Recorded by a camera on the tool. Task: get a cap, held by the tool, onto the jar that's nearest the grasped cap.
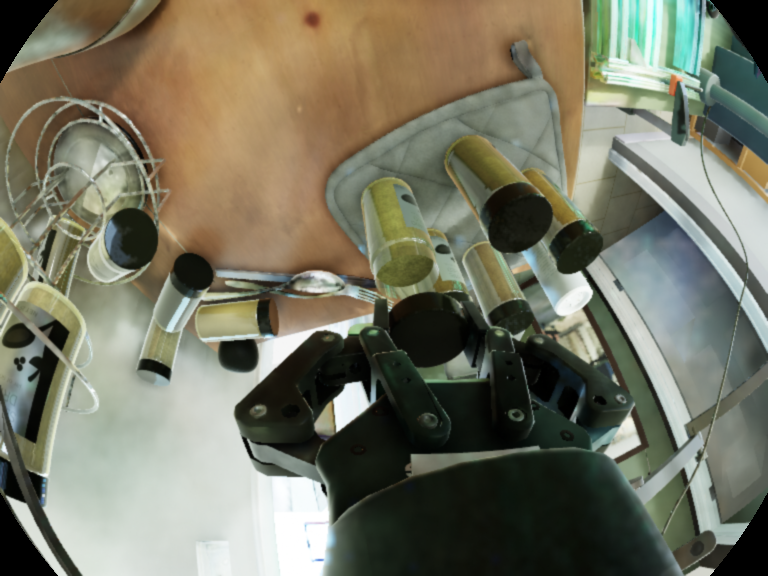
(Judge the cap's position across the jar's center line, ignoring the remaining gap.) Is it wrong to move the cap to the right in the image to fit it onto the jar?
Yes
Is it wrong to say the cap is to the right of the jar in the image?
No
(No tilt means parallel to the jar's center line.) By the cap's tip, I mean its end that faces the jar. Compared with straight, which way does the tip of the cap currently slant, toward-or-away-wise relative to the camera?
Away from the camera
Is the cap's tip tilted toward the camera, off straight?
No.
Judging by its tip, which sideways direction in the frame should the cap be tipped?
Left
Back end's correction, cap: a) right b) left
a
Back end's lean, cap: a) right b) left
b
